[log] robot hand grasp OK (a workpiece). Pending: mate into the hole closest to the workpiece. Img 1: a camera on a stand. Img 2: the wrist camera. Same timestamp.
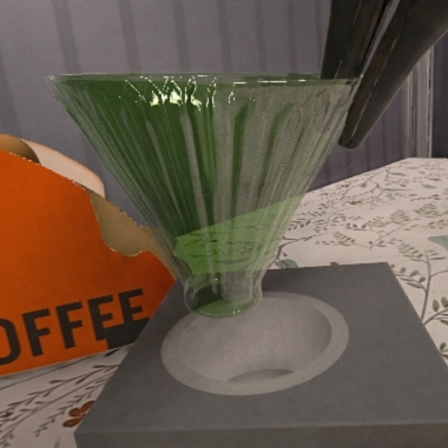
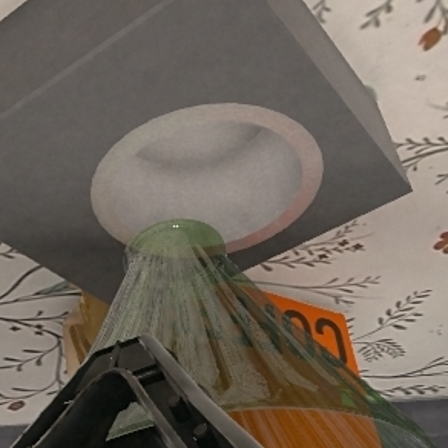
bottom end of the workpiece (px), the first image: (223, 297)
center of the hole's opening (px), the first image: (254, 332)
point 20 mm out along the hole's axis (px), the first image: (248, 277)
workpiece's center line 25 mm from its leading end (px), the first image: (221, 238)
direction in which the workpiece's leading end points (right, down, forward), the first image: [0.00, 0.93, 0.36]
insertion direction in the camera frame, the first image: [0.10, 0.96, 0.27]
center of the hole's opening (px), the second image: (206, 190)
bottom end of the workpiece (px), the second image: (174, 254)
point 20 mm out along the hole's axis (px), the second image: (218, 250)
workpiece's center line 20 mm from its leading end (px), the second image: (183, 307)
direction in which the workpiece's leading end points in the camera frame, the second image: [-0.08, -0.70, 0.71]
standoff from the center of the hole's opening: 3.3 mm
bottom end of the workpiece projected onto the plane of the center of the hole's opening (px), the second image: (172, 245)
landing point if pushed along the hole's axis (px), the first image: (224, 305)
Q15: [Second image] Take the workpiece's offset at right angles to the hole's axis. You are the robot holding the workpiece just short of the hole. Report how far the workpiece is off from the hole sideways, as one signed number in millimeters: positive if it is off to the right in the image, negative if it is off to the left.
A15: -11.8 mm
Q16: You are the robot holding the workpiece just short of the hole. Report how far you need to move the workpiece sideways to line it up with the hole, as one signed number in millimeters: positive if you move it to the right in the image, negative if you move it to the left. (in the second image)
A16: +11.8 mm
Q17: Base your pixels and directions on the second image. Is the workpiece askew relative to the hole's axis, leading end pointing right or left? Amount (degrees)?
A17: 1 deg left
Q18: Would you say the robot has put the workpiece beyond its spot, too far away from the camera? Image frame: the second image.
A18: Yes
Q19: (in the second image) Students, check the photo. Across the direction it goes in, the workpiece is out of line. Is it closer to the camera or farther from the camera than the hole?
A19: Farther
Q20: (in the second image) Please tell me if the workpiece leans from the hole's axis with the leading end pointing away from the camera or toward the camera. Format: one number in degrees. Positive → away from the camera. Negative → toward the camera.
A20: +8
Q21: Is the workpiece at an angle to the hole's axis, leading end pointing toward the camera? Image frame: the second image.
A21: no
